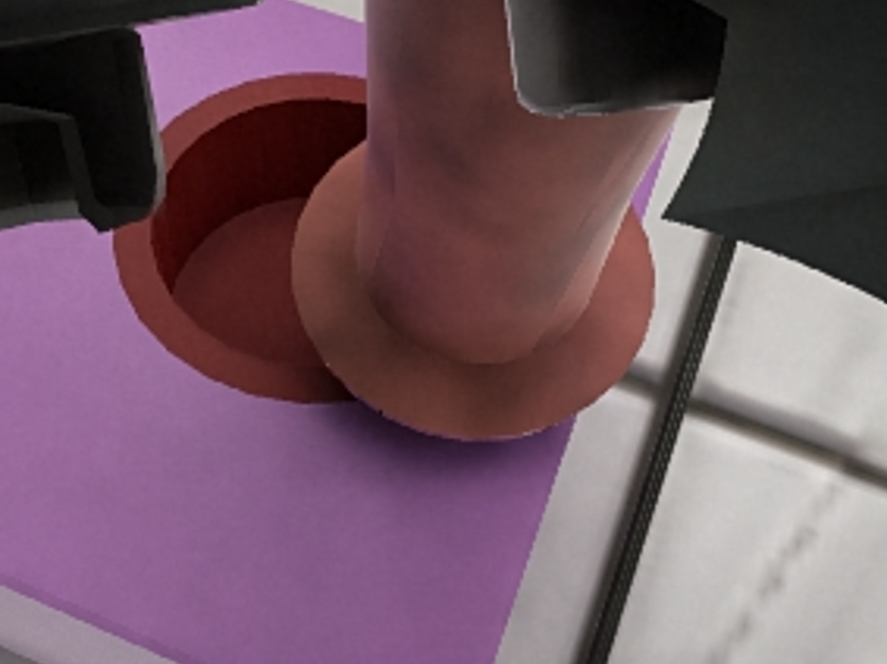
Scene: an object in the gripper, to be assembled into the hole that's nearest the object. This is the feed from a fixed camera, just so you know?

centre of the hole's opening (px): [316, 222]
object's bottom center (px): [470, 276]
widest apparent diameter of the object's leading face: 352 px
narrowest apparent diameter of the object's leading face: 309 px
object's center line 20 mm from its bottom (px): [491, 189]
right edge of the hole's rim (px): [481, 241]
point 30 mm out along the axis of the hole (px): [320, 63]
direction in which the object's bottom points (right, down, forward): [-0.01, 0.44, 0.90]
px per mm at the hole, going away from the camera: 6.1
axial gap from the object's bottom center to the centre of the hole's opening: 8.2 mm
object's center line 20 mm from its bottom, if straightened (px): [494, 173]
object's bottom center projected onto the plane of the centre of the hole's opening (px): [461, 311]
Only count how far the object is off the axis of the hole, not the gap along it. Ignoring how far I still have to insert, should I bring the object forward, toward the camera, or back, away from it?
I should bring it back.
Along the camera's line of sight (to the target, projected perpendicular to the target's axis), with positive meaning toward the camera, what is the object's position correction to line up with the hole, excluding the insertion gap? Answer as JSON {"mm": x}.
{"mm": -11.2}
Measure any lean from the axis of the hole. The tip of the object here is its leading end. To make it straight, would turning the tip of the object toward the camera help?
Yes
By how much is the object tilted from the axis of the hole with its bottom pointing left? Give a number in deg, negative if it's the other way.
0
